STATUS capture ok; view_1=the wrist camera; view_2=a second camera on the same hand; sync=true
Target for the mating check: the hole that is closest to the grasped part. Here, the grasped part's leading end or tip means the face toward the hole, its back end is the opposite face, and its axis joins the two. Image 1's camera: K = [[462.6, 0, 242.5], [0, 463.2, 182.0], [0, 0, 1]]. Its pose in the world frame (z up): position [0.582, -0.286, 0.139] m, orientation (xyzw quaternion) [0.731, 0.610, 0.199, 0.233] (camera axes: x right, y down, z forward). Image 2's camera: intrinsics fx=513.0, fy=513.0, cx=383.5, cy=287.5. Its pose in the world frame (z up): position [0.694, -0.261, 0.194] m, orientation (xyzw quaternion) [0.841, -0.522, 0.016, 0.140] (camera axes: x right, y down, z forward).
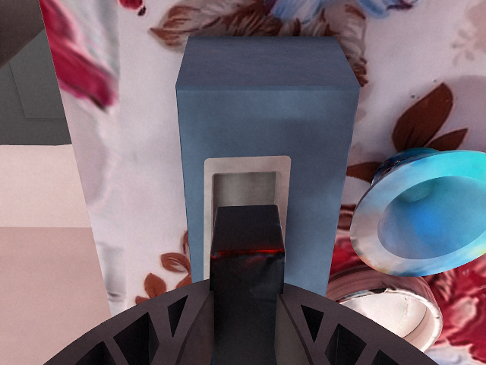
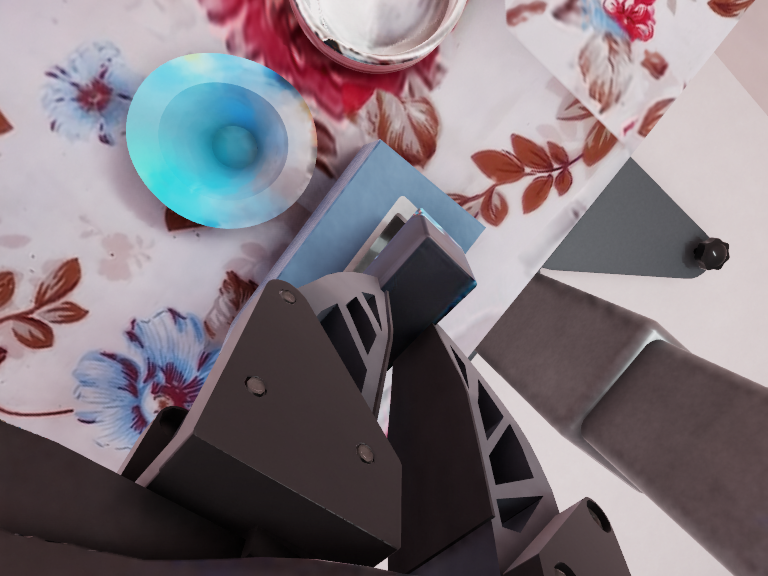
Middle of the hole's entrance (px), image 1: (242, 234)
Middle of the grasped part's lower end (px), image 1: (243, 272)
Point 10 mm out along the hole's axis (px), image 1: (242, 258)
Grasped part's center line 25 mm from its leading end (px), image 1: (243, 328)
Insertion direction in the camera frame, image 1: [-0.01, -0.58, 0.81]
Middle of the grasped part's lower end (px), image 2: (395, 278)
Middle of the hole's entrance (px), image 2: (379, 288)
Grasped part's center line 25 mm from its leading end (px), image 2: (399, 317)
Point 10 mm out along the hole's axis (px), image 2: (384, 295)
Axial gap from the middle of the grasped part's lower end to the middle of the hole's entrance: 9 mm
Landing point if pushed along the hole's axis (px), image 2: (390, 272)
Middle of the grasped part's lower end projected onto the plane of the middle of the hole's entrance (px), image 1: (243, 249)
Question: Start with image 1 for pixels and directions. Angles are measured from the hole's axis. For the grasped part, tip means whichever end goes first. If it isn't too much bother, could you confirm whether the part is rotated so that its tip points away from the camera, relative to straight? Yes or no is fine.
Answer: Yes
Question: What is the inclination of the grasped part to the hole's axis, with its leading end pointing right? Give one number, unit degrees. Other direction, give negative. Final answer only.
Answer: 0
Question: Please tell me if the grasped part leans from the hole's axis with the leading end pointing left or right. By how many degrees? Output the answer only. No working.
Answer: 0°
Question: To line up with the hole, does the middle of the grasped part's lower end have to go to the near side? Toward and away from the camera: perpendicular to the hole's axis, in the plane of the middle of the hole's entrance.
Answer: Yes
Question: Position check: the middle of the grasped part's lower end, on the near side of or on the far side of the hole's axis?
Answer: Far side
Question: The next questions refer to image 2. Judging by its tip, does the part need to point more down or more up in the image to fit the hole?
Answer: down
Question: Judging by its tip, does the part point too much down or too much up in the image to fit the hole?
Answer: up
